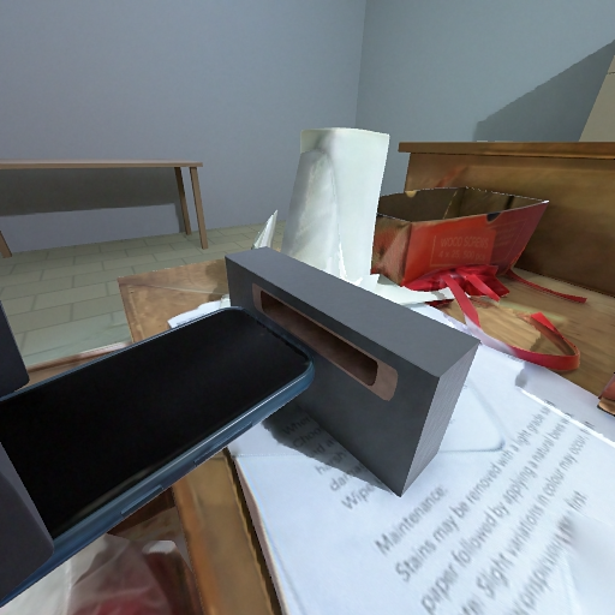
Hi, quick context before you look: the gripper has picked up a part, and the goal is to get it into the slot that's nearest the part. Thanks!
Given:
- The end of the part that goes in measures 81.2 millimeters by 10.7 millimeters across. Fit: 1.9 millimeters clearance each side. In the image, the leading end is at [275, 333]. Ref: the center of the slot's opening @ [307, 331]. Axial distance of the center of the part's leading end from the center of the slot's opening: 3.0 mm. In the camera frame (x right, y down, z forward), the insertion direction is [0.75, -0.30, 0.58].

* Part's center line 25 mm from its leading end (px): [237, 353]
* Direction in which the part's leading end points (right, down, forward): [0.73, -0.36, 0.58]
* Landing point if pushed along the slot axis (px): [279, 331]

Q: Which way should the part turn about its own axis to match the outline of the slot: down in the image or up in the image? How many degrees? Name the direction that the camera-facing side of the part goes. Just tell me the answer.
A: 0°

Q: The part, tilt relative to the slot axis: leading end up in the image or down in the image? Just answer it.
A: Up

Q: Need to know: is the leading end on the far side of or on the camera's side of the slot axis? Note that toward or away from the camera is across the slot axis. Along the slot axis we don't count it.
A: Far side

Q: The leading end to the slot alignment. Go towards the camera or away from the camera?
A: Towards
